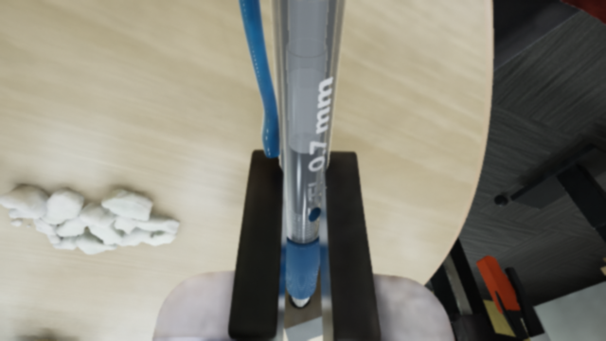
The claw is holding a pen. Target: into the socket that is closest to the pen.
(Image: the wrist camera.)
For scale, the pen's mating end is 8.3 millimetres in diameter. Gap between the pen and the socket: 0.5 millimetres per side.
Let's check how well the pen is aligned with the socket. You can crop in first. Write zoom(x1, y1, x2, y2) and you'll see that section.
zoom(260, 241, 360, 341)
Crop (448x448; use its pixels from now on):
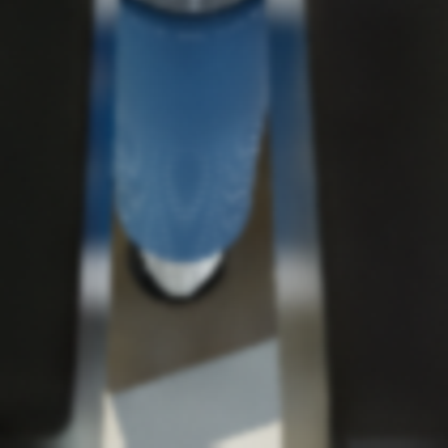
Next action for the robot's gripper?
Tilt the pen's rear end 3° left, pivoting on its leading end. Move the pen 3.2 mm to the far side. Then slide it straight in.
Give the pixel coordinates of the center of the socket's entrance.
(176, 250)
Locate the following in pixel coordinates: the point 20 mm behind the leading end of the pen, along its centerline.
(180, 187)
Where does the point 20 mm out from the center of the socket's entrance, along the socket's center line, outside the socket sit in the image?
(162, 162)
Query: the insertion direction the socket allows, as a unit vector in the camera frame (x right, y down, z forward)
[0.05, 0.66, 0.75]
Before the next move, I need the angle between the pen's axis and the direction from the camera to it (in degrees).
19°
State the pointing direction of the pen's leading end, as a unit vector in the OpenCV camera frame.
[-0.01, 0.66, 0.75]
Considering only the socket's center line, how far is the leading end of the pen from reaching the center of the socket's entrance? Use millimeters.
2.6 mm
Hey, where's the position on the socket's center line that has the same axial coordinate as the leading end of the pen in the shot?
(175, 240)
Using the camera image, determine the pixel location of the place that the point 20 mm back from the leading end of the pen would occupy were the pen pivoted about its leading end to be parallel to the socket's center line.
(165, 187)
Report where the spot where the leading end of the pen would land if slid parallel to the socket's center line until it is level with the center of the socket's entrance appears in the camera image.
(182, 285)
